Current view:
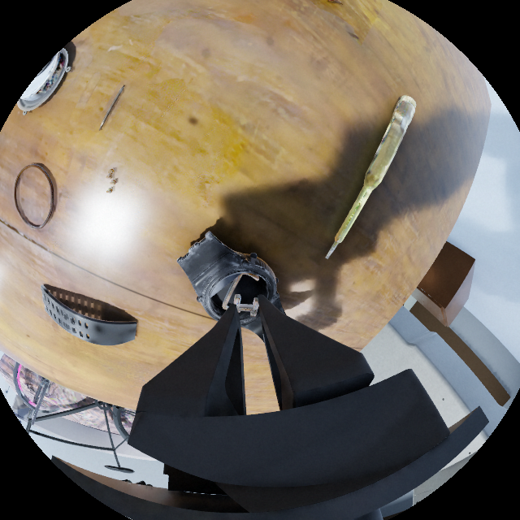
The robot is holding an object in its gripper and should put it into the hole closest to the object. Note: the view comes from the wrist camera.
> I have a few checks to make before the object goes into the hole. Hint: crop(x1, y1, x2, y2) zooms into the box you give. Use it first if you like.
crop(160, 230, 300, 370)
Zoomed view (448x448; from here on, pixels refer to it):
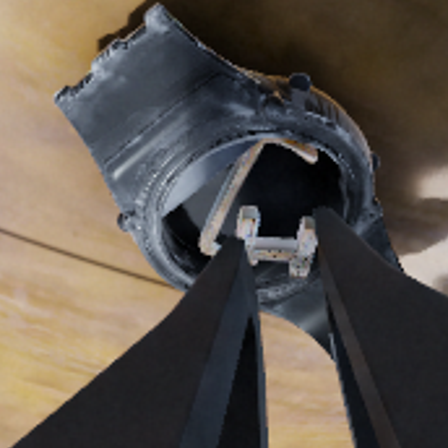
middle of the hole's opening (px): (259, 220)
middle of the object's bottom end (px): (274, 237)
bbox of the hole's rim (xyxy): [161, 138, 351, 288]
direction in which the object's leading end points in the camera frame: [-0.12, -0.50, 0.86]
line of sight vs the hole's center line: 42 degrees
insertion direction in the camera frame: [-0.28, -0.48, 0.83]
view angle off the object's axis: 43 degrees
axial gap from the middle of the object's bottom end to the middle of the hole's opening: 5.3 mm
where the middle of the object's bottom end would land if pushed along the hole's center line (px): (268, 218)
